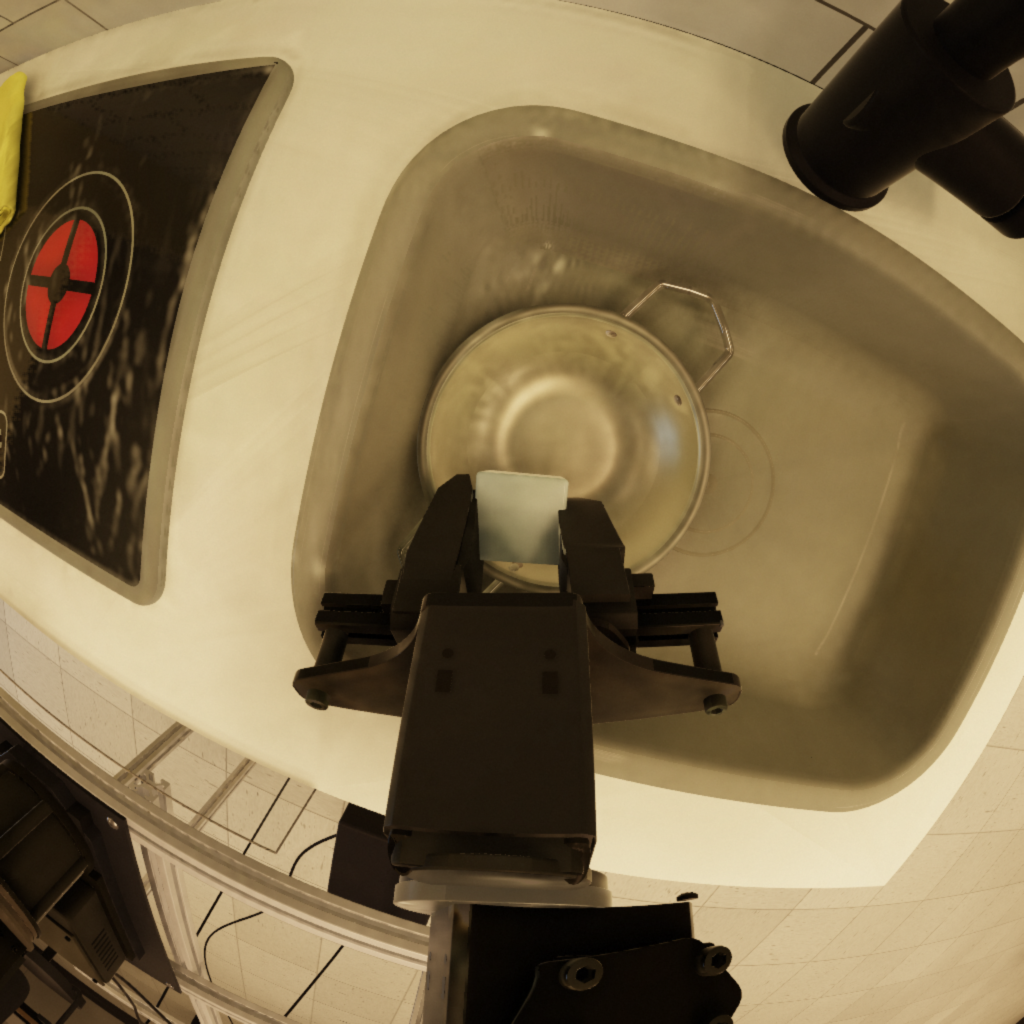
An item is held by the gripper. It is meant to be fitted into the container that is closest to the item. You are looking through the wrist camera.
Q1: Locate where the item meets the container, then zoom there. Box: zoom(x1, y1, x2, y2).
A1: zoom(260, 250, 830, 820)
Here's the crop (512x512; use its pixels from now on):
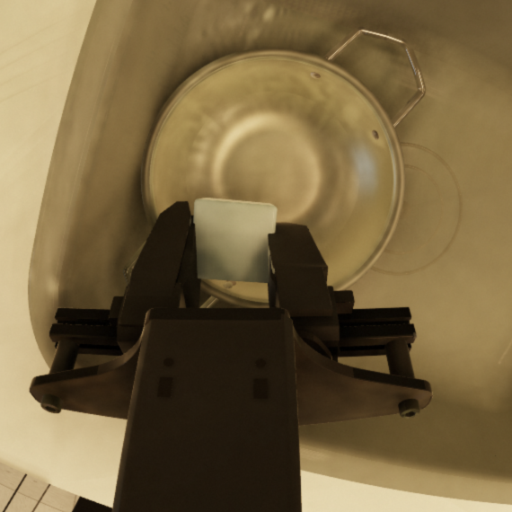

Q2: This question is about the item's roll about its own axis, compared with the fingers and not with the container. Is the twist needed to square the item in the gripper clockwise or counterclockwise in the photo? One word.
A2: counterclockwise

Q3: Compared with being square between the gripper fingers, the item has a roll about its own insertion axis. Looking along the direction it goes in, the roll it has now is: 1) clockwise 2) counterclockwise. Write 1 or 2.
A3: 1

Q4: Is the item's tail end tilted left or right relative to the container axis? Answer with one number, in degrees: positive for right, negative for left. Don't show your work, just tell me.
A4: +1

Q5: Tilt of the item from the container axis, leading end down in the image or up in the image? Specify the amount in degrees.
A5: down, 4 deg

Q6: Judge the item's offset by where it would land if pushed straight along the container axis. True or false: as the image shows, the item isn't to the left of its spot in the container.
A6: False

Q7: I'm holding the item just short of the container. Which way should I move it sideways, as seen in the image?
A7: Right.

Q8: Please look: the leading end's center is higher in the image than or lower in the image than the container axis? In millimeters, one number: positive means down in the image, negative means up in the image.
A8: +17.8

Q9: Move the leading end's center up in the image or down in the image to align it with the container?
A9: up
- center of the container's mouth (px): x=272, y=181
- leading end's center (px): x=236, y=233
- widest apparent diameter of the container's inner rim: 247 px
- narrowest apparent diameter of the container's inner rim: 244 px
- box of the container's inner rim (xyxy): [148, 56, 395, 302]
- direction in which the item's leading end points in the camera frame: [0.06, -0.12, 0.99]

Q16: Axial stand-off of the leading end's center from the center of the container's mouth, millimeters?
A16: Hard to tell when looking along the axis: about 2 to 20 mm. A side view would help.
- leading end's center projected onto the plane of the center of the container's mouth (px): x=237, y=229
